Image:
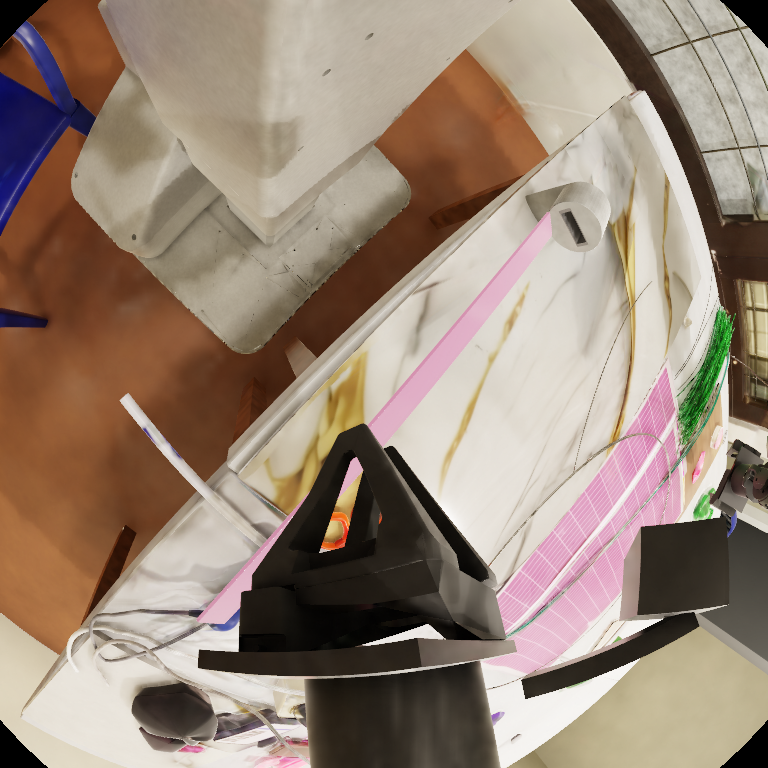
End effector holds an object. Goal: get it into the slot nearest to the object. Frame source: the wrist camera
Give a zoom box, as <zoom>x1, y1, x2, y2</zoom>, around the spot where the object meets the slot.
<zoom>490, 190, 610, 310</zoom>
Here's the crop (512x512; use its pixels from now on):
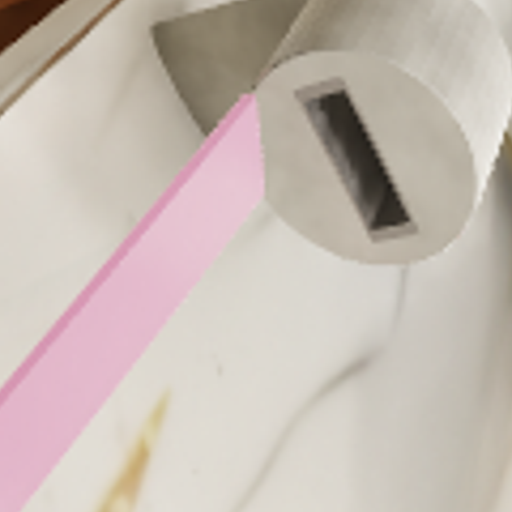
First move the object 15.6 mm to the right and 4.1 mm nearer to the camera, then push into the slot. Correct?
No. Swing the object's tail end 4 deg to the right and 4 deg nearer to the camera, pivoting on its leading end. Twist it 26 deg anticlockwise, as seen from its tail end. Then make that move, and guide it straight in.
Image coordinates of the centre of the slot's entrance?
[358, 161]
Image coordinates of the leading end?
[256, 143]
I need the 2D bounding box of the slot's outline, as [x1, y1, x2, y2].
[302, 89, 411, 230]
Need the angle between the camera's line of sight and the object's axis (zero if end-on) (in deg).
39 deg
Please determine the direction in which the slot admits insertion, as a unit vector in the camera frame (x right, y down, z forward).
[0.58, -0.75, 0.30]
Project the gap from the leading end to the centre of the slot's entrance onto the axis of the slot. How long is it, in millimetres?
5.2 mm
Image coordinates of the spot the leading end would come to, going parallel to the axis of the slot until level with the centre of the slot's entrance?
[265, 128]
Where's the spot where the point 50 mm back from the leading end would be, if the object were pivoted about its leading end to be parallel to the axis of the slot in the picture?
[149, 314]
